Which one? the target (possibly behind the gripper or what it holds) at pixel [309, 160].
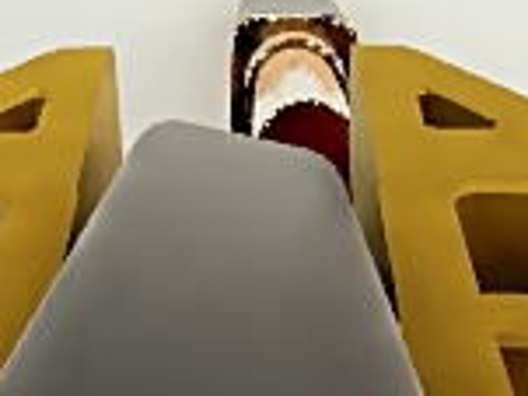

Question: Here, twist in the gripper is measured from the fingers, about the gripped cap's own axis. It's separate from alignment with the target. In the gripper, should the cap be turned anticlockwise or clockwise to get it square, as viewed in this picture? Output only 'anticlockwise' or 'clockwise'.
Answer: anticlockwise
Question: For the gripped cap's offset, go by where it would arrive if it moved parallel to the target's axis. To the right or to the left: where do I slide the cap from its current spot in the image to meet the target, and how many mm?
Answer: To the right, 6.3 mm
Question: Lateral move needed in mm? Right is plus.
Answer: 6.3 mm
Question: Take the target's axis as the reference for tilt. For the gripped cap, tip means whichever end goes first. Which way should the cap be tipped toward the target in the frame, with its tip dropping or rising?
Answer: rising
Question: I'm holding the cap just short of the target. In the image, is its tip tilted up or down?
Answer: Down
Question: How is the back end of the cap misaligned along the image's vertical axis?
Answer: Tilted up
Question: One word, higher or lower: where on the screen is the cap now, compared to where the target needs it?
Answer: lower
